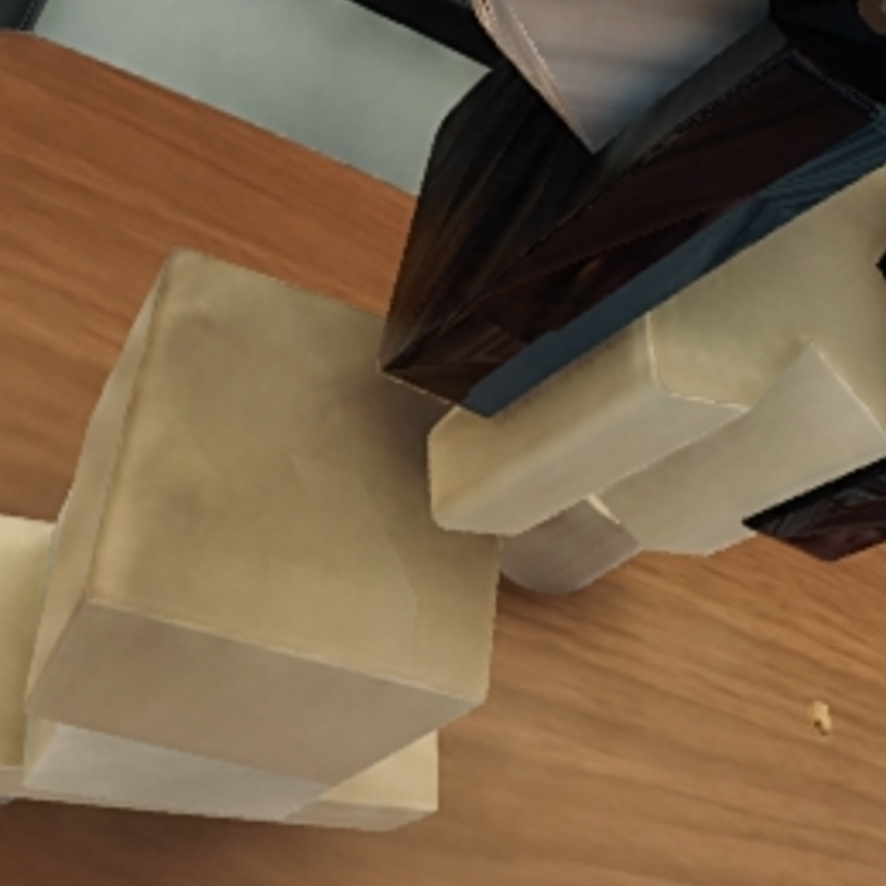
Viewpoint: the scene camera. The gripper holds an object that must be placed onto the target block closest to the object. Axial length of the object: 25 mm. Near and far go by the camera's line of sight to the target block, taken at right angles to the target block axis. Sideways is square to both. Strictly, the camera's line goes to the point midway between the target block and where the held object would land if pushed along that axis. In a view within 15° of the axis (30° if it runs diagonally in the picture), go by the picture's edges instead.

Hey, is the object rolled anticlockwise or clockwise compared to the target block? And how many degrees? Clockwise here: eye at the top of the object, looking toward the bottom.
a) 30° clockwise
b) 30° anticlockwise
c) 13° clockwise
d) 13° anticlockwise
d
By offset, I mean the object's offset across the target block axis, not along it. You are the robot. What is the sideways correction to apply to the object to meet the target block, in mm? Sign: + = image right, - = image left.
-8 mm
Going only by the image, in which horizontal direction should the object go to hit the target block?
Leftward
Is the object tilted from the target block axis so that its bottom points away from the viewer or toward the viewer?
away
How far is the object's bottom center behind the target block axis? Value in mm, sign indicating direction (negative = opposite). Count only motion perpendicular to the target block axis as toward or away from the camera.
15
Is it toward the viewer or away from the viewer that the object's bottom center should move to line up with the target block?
toward
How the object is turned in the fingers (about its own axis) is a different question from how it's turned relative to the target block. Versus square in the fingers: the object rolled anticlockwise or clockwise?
anticlockwise
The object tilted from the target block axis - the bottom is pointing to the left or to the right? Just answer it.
left
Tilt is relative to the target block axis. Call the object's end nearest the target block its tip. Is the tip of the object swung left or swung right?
It's swung left.
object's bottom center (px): x=567, y=387
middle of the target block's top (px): x=325, y=465
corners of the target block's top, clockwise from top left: x=172, y=237, x=526, y=362, x=491, y=706, x=80, y=600
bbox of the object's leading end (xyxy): [416, 213, 711, 558]
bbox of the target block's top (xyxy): [80, 237, 526, 706]
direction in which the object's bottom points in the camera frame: [-0.55, 0.18, 0.82]
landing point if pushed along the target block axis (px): x=520, y=428
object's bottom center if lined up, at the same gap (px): x=364, y=420
